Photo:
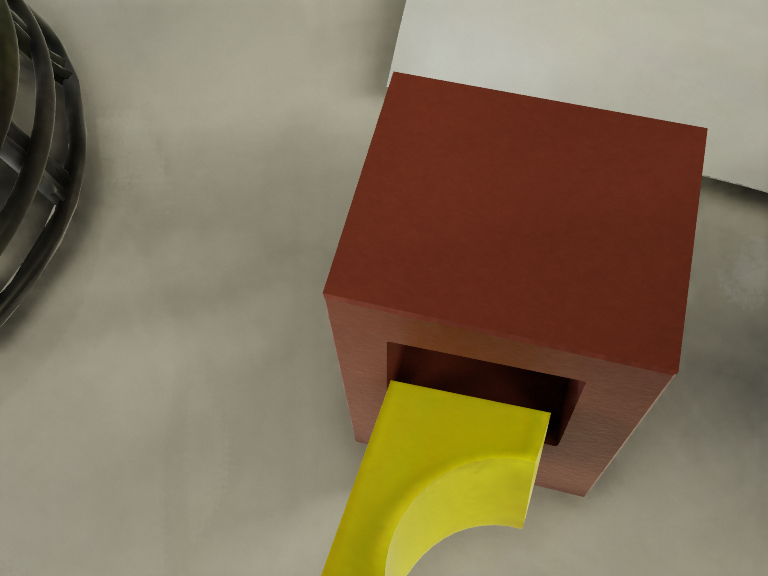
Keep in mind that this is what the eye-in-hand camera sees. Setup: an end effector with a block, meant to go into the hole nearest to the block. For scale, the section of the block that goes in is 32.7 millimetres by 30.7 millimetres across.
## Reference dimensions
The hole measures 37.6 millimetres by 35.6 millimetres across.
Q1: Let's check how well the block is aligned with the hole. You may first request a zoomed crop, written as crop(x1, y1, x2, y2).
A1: crop(320, 196, 700, 576)
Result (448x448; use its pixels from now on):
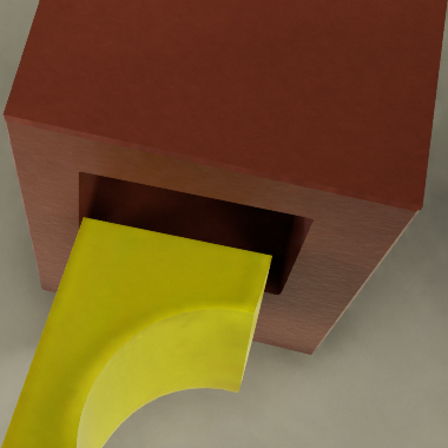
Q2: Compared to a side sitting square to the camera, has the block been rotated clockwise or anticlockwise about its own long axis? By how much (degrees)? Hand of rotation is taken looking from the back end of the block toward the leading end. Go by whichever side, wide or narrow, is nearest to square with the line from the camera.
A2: 4° anticlockwise
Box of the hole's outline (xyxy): [71, 165, 317, 295]
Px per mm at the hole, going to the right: 6.4
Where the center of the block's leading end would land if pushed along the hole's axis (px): (176, 254)
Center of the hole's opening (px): (184, 235)
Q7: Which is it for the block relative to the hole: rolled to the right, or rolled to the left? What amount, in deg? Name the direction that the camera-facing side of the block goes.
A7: 2° left
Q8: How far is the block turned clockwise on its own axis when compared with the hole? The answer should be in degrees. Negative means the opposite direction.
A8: -2
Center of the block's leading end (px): (171, 276)
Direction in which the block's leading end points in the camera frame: [0.30, -0.78, 0.55]
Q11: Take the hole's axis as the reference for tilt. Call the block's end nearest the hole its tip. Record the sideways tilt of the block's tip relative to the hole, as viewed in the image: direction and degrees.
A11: Right, 3°
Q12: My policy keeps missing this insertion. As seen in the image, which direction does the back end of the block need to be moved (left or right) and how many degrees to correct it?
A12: Right, 3 degrees
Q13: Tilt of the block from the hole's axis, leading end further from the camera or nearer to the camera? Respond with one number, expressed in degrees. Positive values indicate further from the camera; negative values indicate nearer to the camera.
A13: 9
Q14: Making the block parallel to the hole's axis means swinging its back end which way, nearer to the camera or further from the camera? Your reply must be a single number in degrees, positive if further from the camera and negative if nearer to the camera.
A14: 9
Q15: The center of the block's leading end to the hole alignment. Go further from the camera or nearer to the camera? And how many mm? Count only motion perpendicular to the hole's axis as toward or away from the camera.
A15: 9.8 mm nearer
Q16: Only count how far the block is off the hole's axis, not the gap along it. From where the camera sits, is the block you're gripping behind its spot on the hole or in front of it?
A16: Behind
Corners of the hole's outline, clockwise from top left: (71, 165), (317, 220), (279, 295), (79, 248)
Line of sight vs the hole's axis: 70°
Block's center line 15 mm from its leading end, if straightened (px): (151, 364)
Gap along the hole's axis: 3.9 mm
